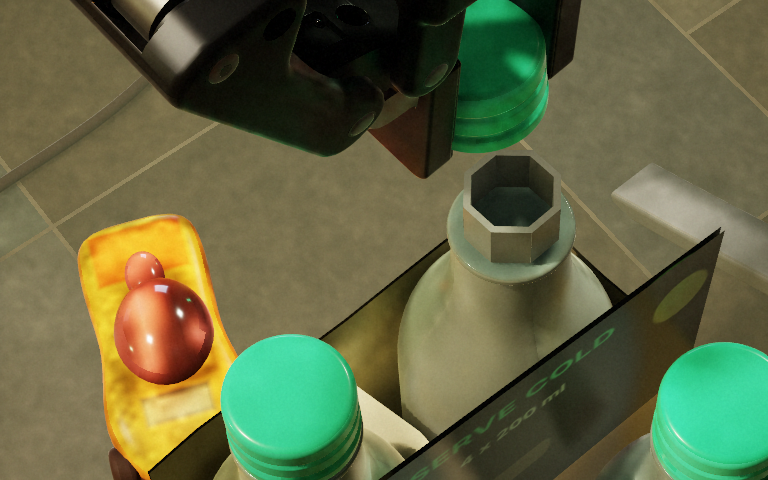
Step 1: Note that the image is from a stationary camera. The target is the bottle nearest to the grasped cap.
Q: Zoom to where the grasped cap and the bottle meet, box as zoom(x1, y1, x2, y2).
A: zoom(320, 0, 650, 330)
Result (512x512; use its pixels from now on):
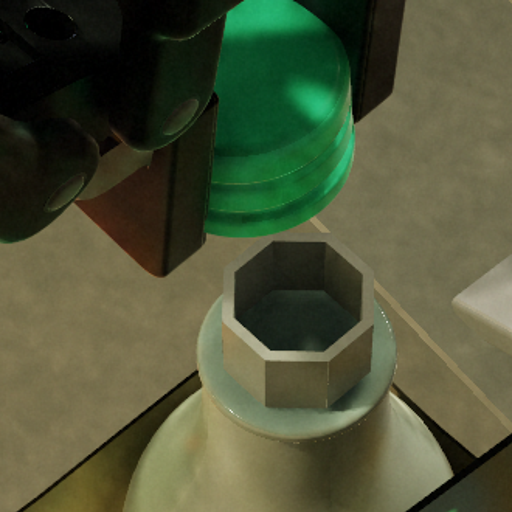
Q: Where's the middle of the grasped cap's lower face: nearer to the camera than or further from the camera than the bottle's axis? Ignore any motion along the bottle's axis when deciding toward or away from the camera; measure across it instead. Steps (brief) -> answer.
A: Bottom at [246, 153], bottle at [299, 295]
Gap along the axis ≈ 27.8 mm
Pushed straight on, it lands at [247, 276]
Its miss has a component of 18.9 px further from the camera
Scale that way ≈ 6.82 px/mm
Offset = 18.9 / 6.82 = 2.8 mm
Final answer: Further
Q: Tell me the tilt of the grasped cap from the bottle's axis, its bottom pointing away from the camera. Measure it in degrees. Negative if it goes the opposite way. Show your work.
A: If it were straight, the grasped cap would be seen about 34° from end-on
It's seen about 38° from end-on
Its top leans 38 - 34 = 4° further from the camera, so its bottom points nearer to the camera
Final answer: -4
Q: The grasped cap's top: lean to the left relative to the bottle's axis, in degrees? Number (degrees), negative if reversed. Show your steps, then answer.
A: Bottom at [246, 153]
10 mm back along its center line: [241, 100]
If it were straight, that would be at [246, 105]
The difference has a component of 5.0 px to the left
At about 8.68 px/mm, that's 5.0 / 8.68 = 0.6 mm
Its top leans asin(0.6 / 10) = 3° that way, so its bottom points to the right
Final answer: 3
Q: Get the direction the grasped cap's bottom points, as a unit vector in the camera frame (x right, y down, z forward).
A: [0.10, 0.56, 0.82]
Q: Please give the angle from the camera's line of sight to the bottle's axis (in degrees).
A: 31 degrees
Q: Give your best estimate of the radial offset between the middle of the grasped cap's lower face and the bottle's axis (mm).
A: 7.0 mm
